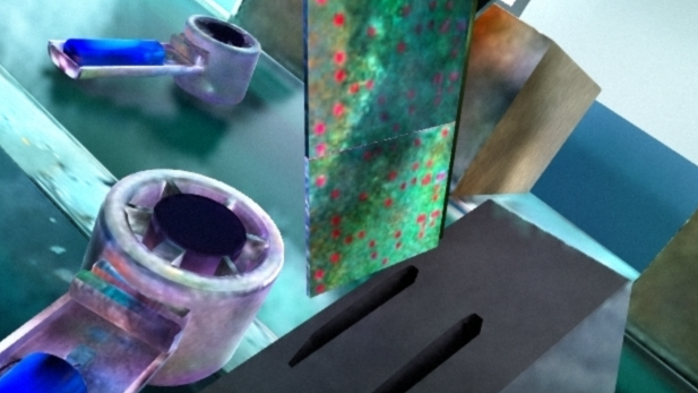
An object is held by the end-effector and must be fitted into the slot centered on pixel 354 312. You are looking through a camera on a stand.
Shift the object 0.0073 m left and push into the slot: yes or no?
No. Tilt the object's tail end 14° left and 4° closer to the camera, pivoting on its leading end. Then make that move, and guide it straight in.
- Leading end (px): x=378, y=263
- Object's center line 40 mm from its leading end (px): x=393, y=66
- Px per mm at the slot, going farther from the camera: 3.5
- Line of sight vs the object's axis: 52°
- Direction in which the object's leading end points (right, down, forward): [-0.09, 0.82, 0.57]
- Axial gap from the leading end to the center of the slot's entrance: 0.0114 m
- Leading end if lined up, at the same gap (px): x=343, y=274
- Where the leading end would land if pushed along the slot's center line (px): x=387, y=301
